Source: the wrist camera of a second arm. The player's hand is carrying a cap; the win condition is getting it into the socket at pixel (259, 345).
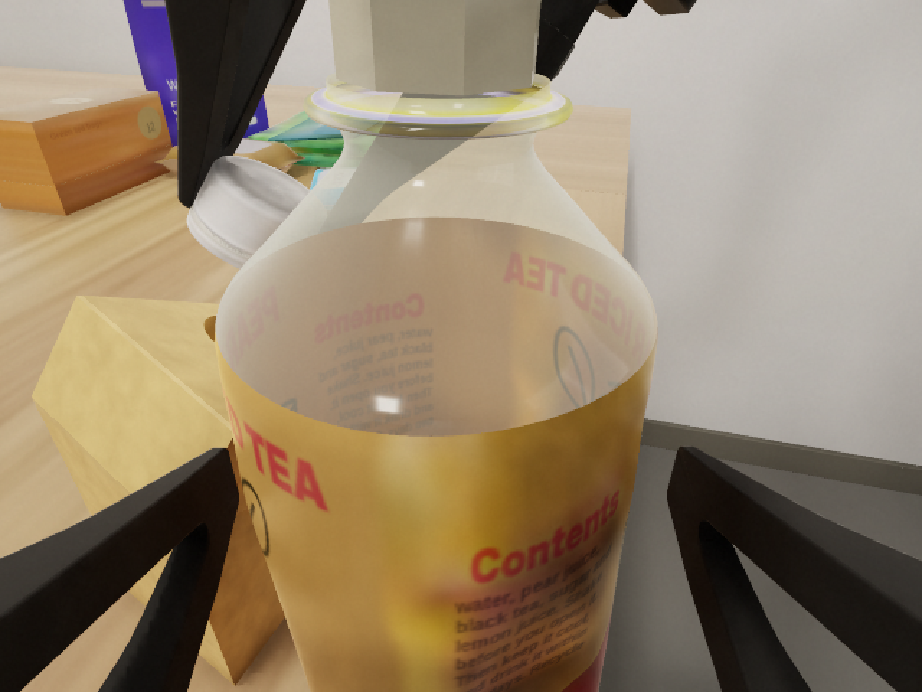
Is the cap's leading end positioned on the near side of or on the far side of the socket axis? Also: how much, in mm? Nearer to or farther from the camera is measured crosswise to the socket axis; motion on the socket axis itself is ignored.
20.5 mm to the near side

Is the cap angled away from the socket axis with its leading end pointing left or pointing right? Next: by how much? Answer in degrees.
1° right

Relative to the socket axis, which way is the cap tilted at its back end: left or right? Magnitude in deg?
1° left

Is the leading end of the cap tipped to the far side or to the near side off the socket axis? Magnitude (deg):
13° to the far side

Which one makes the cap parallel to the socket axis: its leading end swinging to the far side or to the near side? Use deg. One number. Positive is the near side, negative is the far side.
+13
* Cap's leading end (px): (249, 242)
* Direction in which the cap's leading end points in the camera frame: [-0.54, 0.74, 0.41]
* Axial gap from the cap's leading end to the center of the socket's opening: 31.7 mm
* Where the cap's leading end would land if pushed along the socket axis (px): (195, 347)
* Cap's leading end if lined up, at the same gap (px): (308, 255)
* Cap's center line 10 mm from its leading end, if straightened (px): (267, 207)
